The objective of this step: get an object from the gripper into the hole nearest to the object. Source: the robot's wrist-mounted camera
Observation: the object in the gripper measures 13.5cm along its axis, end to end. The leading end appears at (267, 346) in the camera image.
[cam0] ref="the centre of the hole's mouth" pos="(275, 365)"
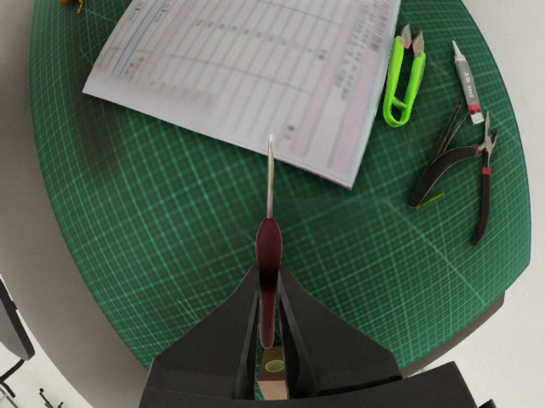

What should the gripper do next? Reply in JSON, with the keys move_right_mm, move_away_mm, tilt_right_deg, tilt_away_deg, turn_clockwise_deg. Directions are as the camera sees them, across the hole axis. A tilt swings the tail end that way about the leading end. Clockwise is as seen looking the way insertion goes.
{"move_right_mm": 1.6, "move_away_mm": -4.4, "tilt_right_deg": -9, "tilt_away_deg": 18, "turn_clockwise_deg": 0}
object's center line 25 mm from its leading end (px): (267, 325)
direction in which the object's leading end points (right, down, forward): [-0.03, 0.91, 0.41]
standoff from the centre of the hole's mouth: 17.5 mm
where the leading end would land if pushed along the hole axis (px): (271, 362)
